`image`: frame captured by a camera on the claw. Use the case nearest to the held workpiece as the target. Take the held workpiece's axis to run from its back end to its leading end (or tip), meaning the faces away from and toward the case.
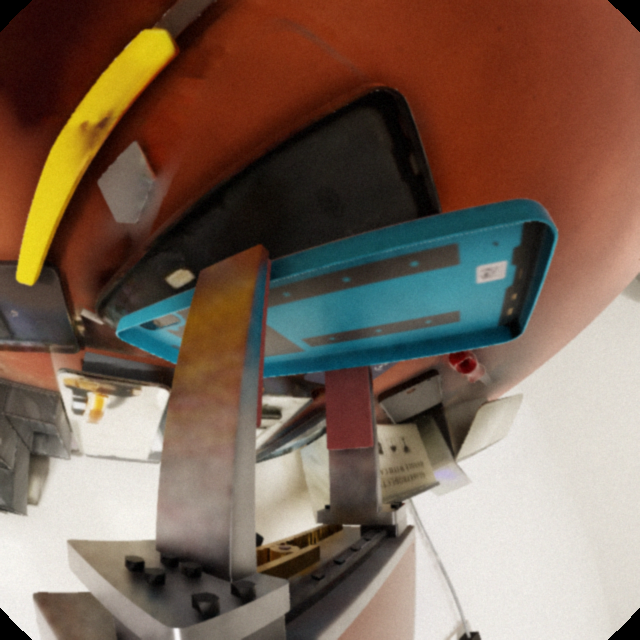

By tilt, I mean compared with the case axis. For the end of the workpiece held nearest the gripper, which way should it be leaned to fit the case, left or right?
right
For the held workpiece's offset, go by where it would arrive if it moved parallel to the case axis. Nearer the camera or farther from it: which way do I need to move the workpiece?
Nearer the camera.
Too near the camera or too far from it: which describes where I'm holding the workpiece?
Too far from it.
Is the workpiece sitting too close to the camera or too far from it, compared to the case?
Too far
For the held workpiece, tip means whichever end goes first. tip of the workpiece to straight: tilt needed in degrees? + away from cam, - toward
+11°
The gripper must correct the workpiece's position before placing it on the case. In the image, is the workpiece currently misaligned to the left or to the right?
To the right
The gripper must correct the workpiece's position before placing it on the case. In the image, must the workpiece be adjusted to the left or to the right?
To the left
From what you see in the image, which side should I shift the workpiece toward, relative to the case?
The left
